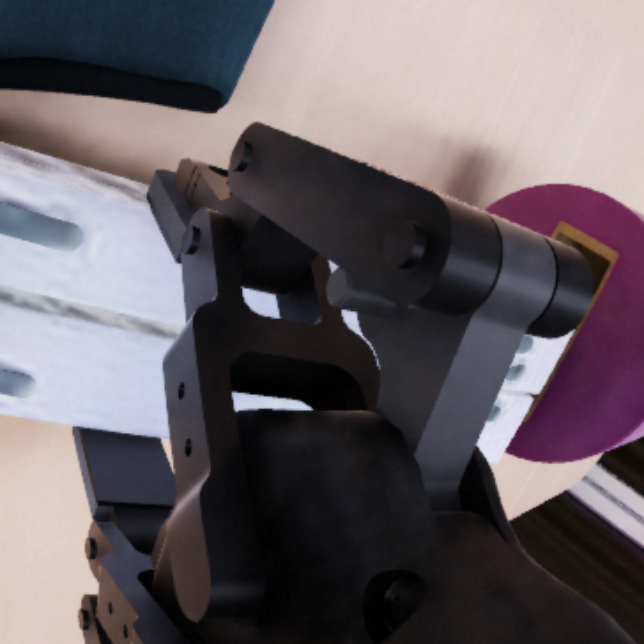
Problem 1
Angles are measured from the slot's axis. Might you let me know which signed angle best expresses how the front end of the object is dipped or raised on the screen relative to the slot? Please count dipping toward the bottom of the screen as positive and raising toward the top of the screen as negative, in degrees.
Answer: +9°
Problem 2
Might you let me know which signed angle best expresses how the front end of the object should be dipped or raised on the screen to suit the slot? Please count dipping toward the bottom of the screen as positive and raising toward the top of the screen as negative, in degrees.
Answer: -9°
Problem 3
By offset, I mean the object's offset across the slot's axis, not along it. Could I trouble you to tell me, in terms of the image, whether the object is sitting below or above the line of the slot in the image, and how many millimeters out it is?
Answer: Below, 23.1 mm
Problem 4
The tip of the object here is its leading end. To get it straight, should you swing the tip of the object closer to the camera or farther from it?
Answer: farther
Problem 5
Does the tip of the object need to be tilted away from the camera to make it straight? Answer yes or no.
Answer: yes
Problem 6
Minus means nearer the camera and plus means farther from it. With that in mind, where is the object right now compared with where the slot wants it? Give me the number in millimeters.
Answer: +4.6 mm
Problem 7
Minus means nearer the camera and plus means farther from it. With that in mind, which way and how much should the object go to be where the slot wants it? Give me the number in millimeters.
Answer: -4.6 mm
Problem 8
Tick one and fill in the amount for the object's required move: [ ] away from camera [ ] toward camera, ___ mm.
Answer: Toward camera, 4.6 mm
